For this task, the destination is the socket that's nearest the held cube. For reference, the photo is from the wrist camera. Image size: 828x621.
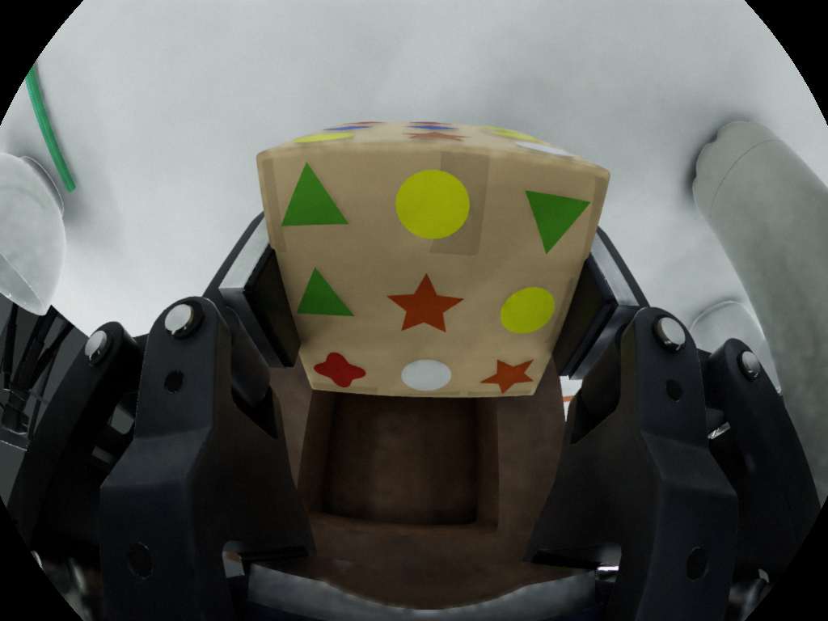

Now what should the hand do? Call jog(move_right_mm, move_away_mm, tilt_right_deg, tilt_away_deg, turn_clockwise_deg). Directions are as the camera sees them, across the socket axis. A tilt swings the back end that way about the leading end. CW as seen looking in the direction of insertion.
jog(-5.5, -30.1, 0, -20, 1)
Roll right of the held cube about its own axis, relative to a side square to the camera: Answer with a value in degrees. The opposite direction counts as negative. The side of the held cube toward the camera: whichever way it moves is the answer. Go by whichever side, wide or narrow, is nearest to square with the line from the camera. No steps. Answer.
2
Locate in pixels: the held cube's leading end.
(422, 326)
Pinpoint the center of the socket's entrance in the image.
(400, 438)
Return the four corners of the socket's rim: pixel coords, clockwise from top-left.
(319, 345), (493, 354), (498, 534), (293, 521)
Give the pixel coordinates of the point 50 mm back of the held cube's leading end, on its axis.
(432, 148)
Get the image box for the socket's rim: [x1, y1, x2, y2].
[293, 345, 498, 534]
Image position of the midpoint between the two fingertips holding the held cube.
(427, 215)
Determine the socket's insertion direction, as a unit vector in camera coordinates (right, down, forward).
[-0.02, 0.54, 0.84]
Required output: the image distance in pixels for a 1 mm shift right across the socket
3.3
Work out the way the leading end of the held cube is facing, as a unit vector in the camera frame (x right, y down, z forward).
[-0.03, 0.79, 0.61]
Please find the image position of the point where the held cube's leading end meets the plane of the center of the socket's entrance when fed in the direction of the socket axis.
(420, 349)
